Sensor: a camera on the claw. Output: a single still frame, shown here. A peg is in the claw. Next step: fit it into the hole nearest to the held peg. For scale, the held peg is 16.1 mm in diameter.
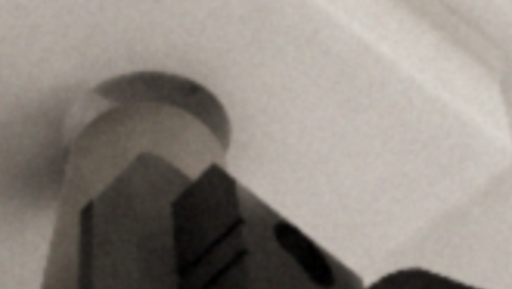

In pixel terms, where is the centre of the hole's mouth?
(147, 135)
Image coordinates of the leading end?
(147, 172)
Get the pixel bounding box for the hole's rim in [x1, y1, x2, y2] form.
[64, 73, 229, 194]
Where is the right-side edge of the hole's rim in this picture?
(230, 134)
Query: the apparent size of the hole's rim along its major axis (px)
165 px
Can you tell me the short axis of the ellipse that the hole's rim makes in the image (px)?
121 px
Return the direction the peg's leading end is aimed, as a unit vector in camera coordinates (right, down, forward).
[0.02, -0.34, 0.94]
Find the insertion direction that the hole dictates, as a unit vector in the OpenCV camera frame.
[-0.04, -0.58, 0.81]
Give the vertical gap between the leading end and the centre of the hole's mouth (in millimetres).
5.1 mm
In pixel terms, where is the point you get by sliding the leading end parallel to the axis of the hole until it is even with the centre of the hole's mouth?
(147, 137)
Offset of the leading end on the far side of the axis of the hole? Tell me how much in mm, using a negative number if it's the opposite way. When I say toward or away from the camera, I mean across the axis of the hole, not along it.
0.3
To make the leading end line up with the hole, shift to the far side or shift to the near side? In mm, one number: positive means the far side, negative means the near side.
-0.3
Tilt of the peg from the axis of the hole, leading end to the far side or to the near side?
Far side
